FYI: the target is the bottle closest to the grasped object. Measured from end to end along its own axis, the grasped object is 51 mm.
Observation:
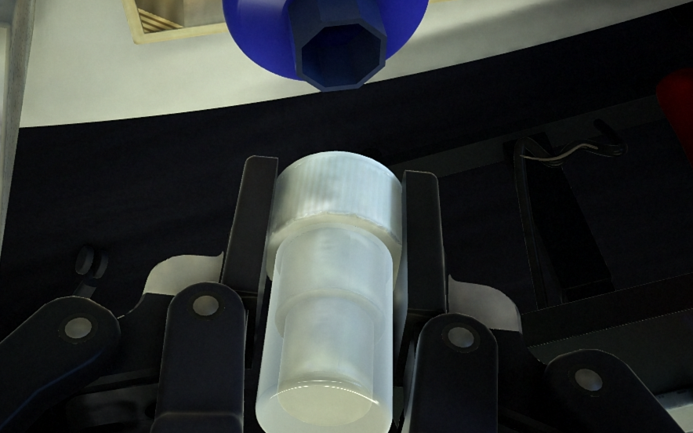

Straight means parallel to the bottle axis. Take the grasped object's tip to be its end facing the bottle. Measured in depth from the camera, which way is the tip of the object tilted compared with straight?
Away from the camera
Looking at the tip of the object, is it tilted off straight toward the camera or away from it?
Away
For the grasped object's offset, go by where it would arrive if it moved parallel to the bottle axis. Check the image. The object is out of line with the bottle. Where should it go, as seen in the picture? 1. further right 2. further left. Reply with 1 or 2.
1
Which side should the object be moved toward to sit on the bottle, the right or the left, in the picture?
right
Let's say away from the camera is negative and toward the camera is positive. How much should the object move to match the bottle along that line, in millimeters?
+8 mm
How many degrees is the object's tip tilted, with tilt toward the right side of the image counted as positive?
10°
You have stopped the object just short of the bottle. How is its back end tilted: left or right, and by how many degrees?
Left, 10°
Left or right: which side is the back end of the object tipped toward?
Left
